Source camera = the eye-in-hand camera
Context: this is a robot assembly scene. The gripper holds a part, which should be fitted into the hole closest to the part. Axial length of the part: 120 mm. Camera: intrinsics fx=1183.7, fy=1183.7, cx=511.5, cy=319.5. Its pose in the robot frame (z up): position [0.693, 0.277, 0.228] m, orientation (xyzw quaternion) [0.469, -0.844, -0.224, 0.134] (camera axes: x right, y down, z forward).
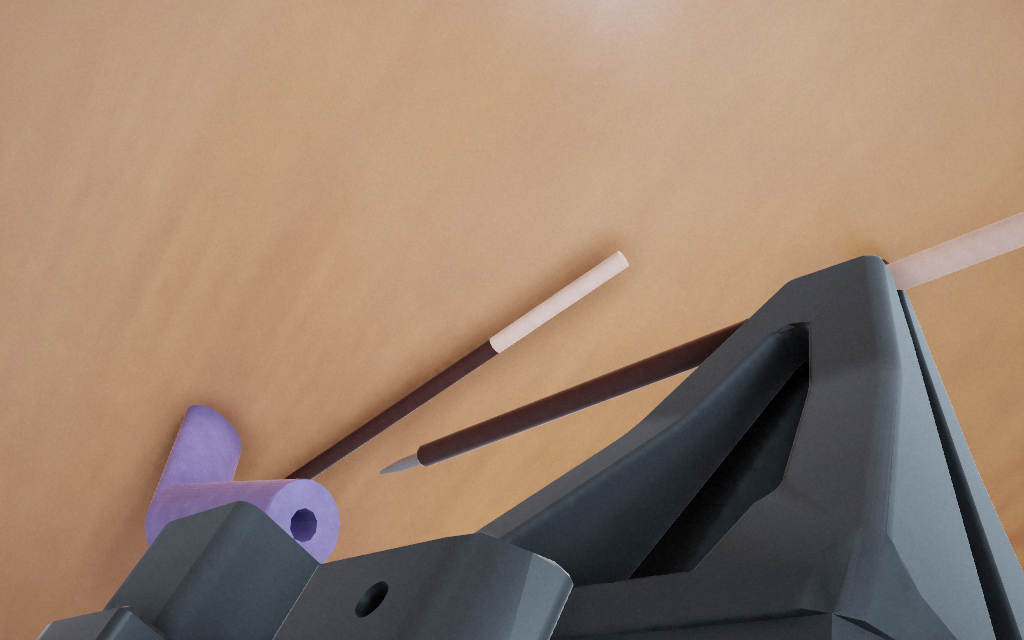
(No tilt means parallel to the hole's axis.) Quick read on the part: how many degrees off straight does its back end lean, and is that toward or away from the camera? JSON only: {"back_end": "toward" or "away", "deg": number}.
{"back_end": "away", "deg": 3}
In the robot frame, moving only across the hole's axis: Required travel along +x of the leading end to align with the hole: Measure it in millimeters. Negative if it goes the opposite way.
-3.5
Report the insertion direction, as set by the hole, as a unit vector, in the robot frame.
[0.00, 0.84, -0.54]
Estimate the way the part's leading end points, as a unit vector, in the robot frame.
[-0.12, 0.93, -0.36]
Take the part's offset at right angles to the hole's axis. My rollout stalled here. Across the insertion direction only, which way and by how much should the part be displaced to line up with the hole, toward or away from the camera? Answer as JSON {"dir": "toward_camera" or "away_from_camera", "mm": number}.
{"dir": "toward_camera", "mm": 3.5}
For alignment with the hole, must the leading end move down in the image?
yes
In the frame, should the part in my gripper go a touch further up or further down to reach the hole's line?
down
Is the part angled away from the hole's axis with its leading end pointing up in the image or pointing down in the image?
down
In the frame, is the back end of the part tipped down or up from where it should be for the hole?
up
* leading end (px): (379, 473)
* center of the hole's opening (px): (303, 525)
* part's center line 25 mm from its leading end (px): (479, 435)
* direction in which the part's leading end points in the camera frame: [-0.73, 0.33, 0.59]
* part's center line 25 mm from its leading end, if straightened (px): (477, 469)
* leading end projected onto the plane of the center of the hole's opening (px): (319, 475)
